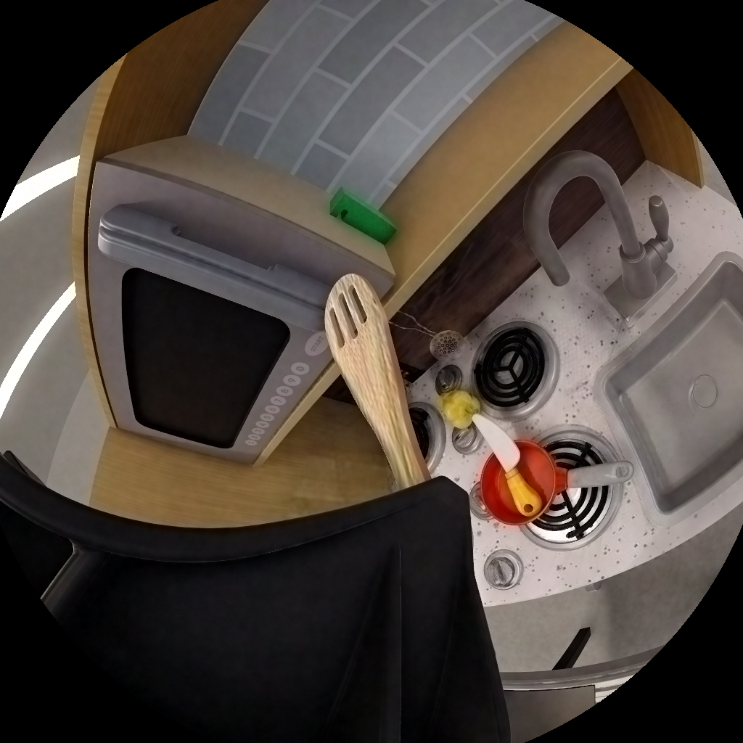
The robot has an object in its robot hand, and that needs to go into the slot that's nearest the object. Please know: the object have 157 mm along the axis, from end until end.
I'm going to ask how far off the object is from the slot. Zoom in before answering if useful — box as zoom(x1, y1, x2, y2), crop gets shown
zoom(190, 150, 640, 600)
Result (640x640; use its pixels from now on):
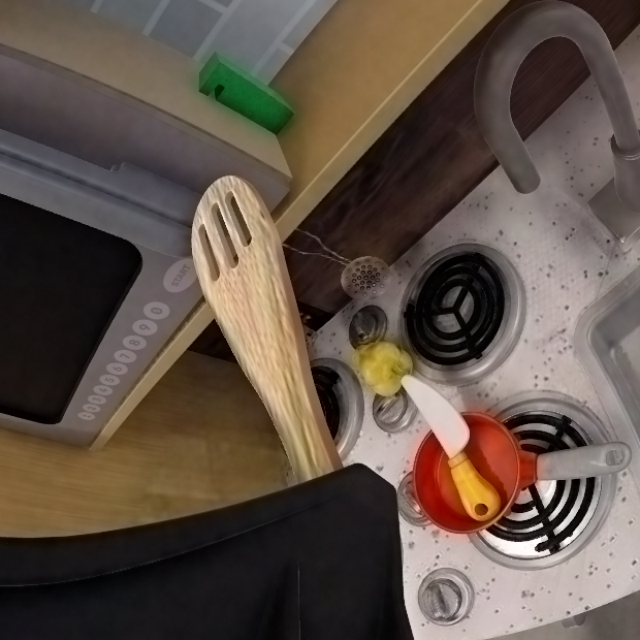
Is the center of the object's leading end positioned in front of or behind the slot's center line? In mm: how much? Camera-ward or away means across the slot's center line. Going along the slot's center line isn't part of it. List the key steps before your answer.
Leading end at (209, 190), slot at (202, 110)
Gap along the axis ≈ 78.2 mm
Pushed straight in, it lands at (200, 119)
Its miss has a component of 8.5 px away from the viewer
Scale that way ≈ 1.81 px/mm
Offset = 8.5 / 1.81 = 4.7 mm
Final answer: behind, 4.7 mm
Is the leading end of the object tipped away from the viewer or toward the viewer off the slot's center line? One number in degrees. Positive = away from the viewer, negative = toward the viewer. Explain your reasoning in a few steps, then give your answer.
If it were straight, the object would be seen about 29° from end-on
It's seen about 37° from end-on
Its back end leans 37 - 29 = 8° away from the viewer, so its leading end points toward the viewer
Final answer: -8
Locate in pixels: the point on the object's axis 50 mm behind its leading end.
(251, 303)
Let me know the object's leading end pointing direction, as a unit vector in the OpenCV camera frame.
[-0.30, -0.78, 0.55]
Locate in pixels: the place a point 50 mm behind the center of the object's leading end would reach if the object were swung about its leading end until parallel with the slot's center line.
(223, 290)
